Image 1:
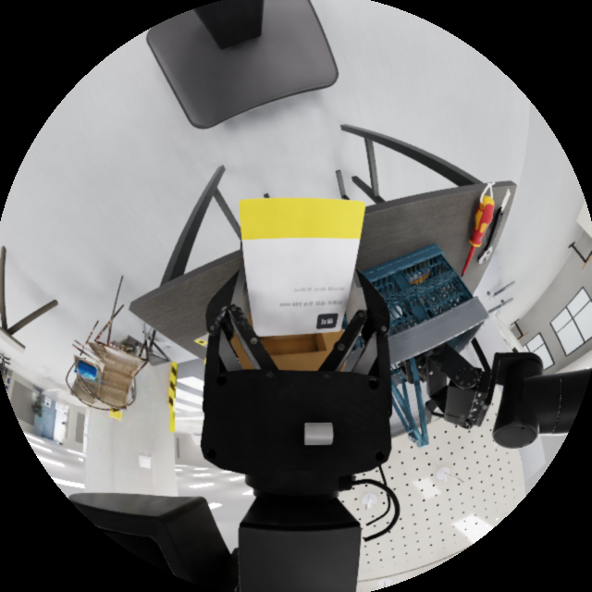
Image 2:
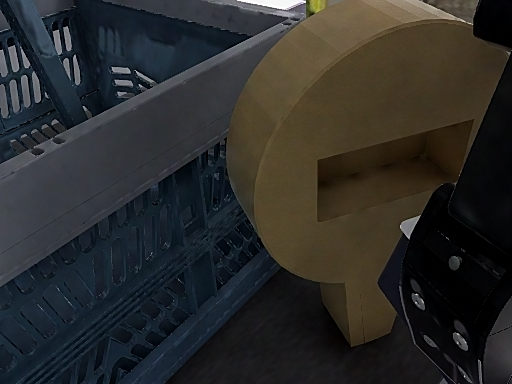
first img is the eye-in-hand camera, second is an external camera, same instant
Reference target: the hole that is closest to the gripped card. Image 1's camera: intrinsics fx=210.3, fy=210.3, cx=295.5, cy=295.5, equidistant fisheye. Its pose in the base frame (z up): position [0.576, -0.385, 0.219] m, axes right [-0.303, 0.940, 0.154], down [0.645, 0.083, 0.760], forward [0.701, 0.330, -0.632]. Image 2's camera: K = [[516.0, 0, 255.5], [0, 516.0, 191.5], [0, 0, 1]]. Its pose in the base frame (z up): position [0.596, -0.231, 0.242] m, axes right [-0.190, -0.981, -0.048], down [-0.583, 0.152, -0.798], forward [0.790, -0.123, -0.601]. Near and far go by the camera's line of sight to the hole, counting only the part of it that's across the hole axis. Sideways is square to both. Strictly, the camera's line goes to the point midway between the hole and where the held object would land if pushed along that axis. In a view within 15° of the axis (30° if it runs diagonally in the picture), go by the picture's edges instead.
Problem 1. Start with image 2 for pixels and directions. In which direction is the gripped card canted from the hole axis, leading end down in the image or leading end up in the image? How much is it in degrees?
up, 5 degrees
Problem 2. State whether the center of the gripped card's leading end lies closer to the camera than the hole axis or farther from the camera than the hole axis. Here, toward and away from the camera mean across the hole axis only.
closer
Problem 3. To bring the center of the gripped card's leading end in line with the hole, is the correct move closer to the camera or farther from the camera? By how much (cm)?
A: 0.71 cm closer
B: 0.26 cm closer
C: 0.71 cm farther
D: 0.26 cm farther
D
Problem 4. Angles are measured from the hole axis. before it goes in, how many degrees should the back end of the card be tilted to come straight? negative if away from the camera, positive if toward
+12°
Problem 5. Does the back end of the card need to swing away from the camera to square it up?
No
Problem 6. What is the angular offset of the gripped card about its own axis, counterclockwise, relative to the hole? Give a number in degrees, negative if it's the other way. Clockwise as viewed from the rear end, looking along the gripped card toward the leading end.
-4
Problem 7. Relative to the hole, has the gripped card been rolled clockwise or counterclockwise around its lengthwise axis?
clockwise
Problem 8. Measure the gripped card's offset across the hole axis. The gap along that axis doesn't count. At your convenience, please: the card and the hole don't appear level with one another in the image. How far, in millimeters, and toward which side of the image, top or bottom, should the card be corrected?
Toward the bottom, 3.4 mm
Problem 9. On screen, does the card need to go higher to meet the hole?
No
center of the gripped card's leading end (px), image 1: [296, 321]
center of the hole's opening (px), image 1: [290, 340]
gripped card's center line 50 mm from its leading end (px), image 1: [298, 271]
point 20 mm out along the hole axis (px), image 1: [293, 330]
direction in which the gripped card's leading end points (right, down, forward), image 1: [-0.03, 0.79, 0.61]
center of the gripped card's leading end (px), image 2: [464, 222]
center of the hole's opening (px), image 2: [394, 171]
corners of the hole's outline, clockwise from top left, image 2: [317, 159], [474, 118], [459, 181], [315, 223]
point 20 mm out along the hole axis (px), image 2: [424, 198]
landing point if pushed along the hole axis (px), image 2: [397, 162]
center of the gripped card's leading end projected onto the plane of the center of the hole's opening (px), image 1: [290, 343]
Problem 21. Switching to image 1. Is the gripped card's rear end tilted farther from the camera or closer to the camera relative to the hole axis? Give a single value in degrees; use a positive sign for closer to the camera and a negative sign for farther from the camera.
-10
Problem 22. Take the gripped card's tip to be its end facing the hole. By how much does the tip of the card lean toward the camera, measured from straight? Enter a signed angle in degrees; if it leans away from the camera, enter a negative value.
10°
